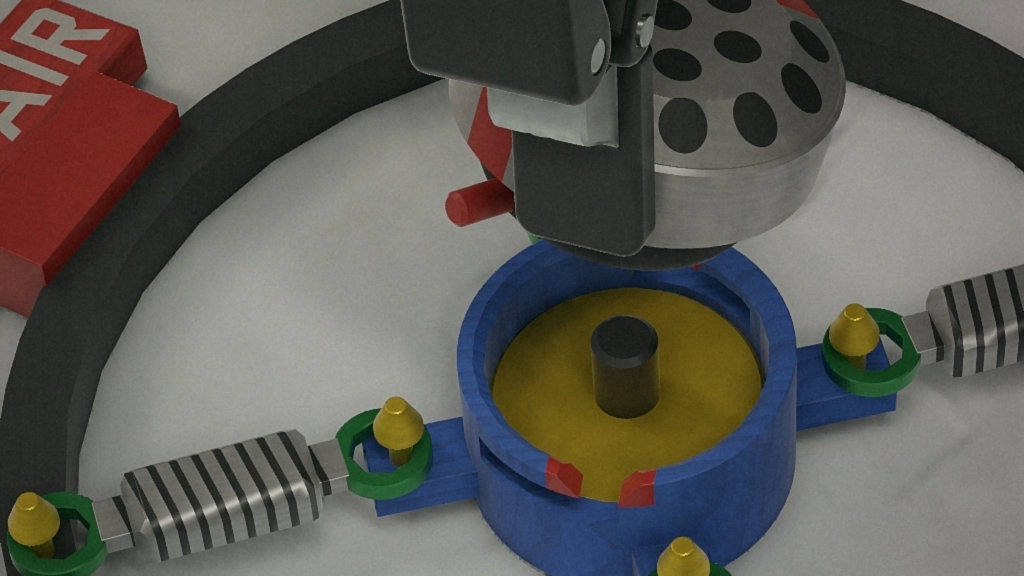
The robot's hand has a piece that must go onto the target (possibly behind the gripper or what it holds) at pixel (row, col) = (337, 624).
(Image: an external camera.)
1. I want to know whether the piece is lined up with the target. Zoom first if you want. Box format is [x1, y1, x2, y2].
[330, 0, 830, 500]
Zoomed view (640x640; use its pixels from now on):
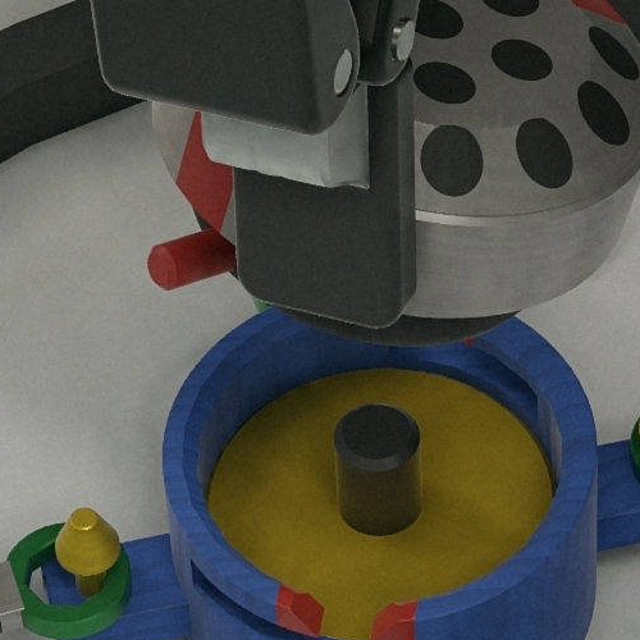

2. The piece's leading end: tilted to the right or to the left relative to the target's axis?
Left

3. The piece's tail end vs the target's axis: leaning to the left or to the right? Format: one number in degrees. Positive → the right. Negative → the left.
16

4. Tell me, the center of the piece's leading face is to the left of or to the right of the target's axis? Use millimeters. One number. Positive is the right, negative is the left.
0.1

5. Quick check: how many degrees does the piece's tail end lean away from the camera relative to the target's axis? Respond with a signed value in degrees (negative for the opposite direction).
8

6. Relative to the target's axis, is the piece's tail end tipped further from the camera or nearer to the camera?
Further

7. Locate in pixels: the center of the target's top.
[377, 431]

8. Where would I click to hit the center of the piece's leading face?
[367, 224]

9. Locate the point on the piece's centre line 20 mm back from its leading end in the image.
[403, 108]

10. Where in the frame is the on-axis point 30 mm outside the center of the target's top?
[369, 292]

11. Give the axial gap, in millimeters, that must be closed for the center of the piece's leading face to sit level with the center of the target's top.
43.8 mm

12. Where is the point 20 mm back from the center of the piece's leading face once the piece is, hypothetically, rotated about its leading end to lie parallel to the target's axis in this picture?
[362, 121]

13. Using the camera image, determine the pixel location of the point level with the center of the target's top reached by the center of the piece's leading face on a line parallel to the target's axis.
[378, 431]
